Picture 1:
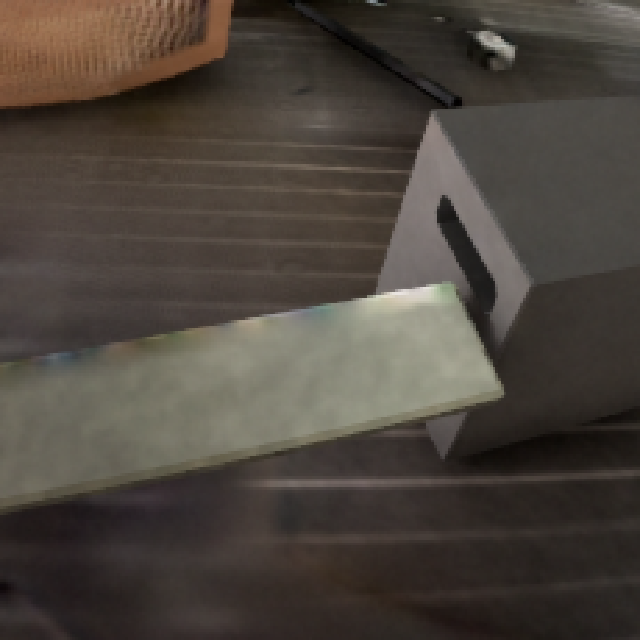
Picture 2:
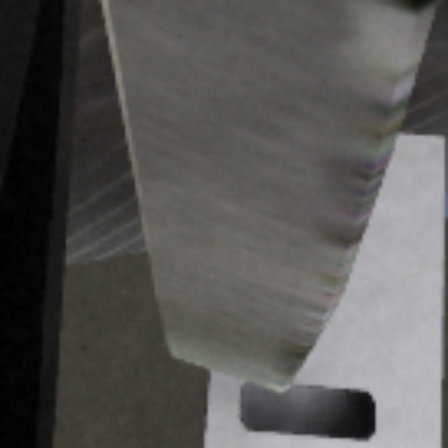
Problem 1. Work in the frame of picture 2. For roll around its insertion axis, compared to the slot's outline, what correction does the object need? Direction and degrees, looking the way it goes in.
Counterclockwise 11°

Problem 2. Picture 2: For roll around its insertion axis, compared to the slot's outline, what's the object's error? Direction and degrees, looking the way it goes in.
Clockwise 11°

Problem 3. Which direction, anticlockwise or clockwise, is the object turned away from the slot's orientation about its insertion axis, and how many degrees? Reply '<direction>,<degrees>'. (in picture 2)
clockwise,11

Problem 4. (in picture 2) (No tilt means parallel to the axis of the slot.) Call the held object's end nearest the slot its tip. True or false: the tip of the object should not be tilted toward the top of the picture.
False

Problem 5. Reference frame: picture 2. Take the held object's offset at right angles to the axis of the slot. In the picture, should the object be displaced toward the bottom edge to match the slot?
Yes

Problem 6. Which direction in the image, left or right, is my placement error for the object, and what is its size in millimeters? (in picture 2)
Left, 13 mm
